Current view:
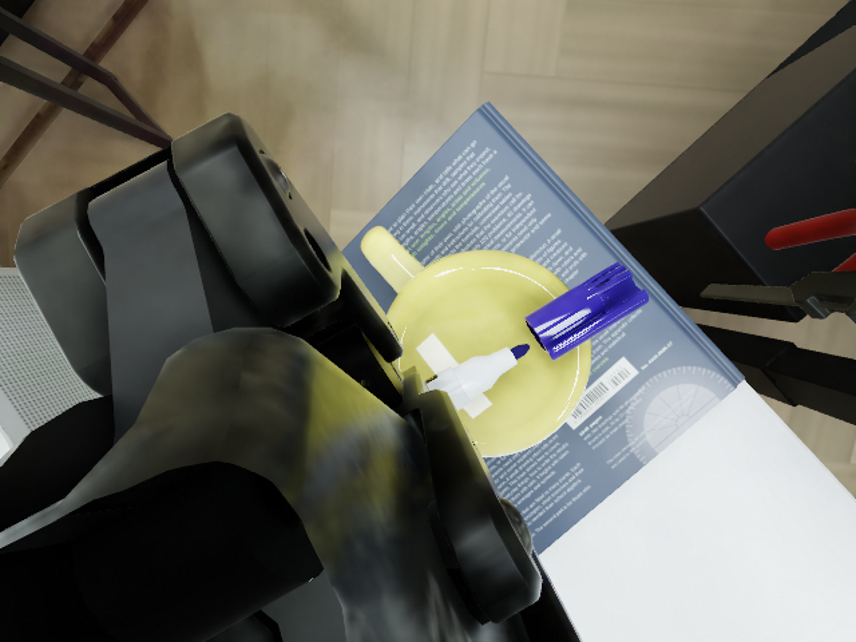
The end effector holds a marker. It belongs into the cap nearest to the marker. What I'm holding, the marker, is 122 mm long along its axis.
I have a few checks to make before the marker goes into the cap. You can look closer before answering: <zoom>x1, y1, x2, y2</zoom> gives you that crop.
<zoom>460, 270, 600, 410</zoom>
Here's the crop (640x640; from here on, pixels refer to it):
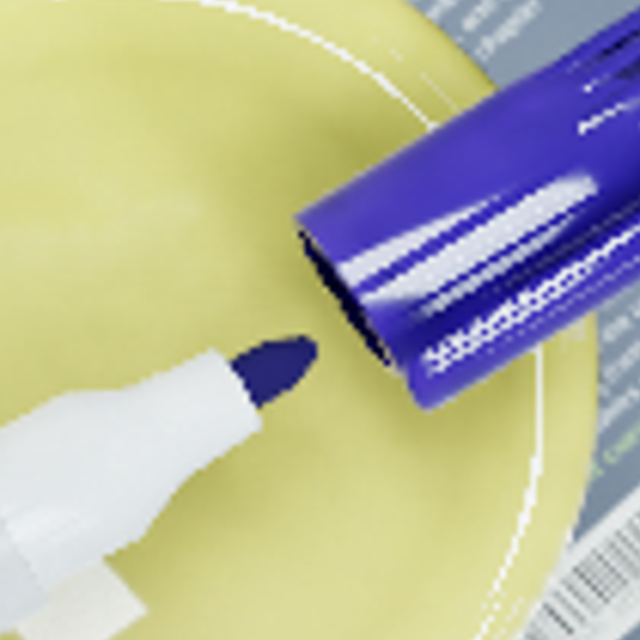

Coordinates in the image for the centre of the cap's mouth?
(342, 297)

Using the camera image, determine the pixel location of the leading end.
(317, 342)

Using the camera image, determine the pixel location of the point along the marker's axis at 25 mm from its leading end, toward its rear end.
(41, 498)

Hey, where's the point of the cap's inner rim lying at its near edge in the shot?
(349, 292)

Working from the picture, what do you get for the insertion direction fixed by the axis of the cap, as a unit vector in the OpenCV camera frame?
[0.84, -0.54, -0.13]

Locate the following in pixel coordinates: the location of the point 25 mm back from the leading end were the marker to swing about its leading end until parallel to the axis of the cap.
(47, 506)

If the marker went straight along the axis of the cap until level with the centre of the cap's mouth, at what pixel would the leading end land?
(362, 315)

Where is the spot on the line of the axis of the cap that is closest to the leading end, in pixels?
(300, 323)

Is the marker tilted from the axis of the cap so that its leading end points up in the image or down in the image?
down

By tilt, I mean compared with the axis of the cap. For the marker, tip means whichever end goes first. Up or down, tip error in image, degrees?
Down 1.9°

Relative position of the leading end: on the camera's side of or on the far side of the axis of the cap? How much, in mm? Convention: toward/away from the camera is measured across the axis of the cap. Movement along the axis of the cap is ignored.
Can't tell exactly from this view: somewhere between 17.0 mm to the camera's side and 4.0 mm to the far side. A closer look or another angle would help.

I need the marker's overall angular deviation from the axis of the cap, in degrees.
9.1°
